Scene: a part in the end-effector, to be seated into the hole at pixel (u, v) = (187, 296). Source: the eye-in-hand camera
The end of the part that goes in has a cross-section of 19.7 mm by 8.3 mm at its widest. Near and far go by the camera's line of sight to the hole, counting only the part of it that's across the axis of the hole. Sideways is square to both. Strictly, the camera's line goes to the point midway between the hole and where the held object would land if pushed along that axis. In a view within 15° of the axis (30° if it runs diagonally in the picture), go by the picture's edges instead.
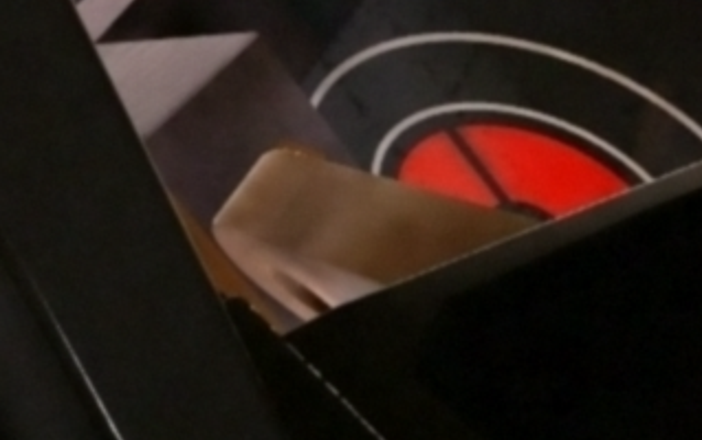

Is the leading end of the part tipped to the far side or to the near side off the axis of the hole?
near side
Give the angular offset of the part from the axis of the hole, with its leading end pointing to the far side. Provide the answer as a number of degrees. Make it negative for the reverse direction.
-6
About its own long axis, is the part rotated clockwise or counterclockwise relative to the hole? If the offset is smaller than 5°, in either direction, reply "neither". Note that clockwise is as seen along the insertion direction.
counterclockwise
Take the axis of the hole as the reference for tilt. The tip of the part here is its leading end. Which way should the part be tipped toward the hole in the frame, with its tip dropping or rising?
dropping
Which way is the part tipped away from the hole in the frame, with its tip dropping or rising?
rising
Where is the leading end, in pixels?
(268,235)
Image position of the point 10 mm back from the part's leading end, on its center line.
(330,256)
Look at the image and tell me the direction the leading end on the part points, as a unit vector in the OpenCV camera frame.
[-0.65, -0.01, 0.76]
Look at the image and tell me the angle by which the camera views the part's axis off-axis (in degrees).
34
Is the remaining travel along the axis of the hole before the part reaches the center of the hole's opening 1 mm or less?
no
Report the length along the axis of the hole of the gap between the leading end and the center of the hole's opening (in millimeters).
14.1
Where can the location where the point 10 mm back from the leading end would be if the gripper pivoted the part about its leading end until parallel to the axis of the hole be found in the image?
(321,246)
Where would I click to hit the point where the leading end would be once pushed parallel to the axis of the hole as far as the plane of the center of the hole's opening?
(205,221)
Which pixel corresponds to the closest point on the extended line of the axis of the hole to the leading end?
(249,318)
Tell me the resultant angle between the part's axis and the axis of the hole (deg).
7
